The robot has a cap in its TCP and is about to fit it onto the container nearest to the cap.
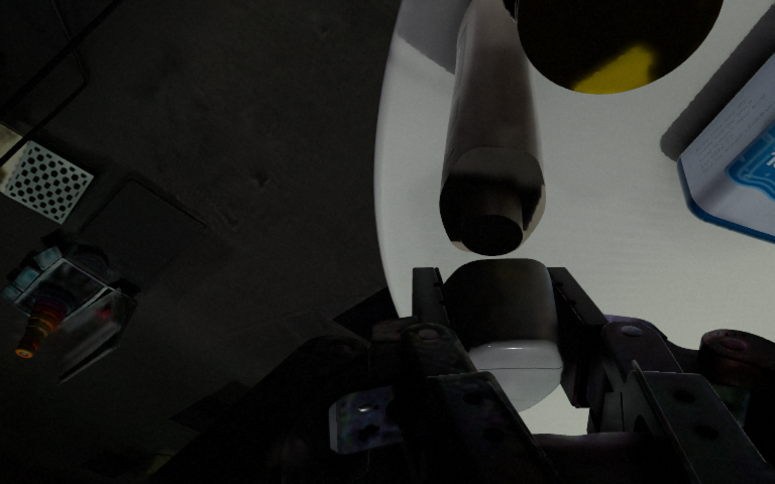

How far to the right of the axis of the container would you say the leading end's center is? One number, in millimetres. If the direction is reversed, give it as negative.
0
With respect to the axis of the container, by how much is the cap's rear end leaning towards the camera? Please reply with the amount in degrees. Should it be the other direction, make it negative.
-7
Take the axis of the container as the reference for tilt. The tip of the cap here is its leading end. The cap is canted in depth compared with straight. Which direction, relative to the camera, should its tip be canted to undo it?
Away from the camera
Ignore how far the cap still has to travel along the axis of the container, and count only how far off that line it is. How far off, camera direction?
3 mm too far from the camera.
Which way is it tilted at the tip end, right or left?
left
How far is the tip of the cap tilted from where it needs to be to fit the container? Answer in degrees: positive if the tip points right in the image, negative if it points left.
-8°
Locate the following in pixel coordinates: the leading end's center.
[491, 304]
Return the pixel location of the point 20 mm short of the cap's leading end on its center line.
[501, 373]
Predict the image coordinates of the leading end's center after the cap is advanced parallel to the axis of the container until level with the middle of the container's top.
[492, 242]
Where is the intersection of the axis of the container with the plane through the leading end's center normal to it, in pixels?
[491, 298]
